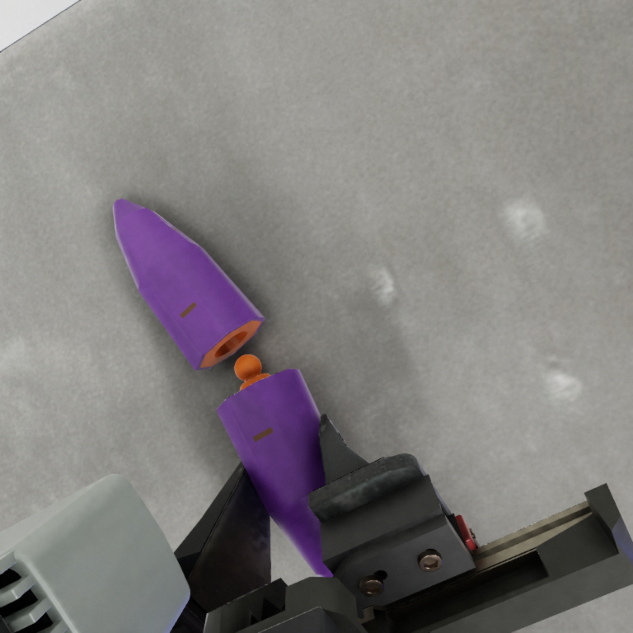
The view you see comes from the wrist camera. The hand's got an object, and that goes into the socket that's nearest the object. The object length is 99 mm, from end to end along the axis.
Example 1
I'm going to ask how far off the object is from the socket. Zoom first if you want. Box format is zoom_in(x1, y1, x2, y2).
zoom_in(180, 280, 320, 420)
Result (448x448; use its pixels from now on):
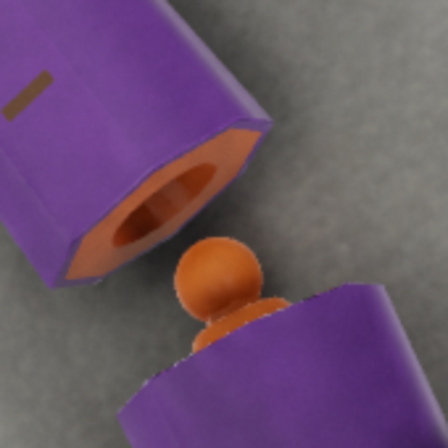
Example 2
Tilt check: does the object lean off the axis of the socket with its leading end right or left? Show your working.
Leading end at [200, 242]
20 mm back along its center line: [268, 383]
If it were straight, that would be at [298, 364]
The difference has a component of 35.4 px left
At about 8.12 px/mm, that's 35.4 / 8.12 = 4.4 mm
Its rear end leans asin(4.4 / 20) = 13° that way, so its leading end points right
Final answer: Right
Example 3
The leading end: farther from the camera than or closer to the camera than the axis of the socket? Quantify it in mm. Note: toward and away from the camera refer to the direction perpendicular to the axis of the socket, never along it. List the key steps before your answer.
Leading end at [200, 242], socket at [164, 203]
Gap along the axis ≈ 8.6 mm
Pushed straight in, it lands at [159, 191]
Its miss has a component of 12.9 px closer to the camera
Scale that way ≈ 1.77 px/mm
Offset = 12.9 / 1.77 = 7.3 mm
Final answer: Closer, 7.3 mm
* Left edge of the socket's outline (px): [113, 243]
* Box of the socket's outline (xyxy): [113, 163, 214, 244]
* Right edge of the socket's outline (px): [214, 164]
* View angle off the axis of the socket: 77 degrees
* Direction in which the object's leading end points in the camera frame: [-0.46, -0.86, 0.22]
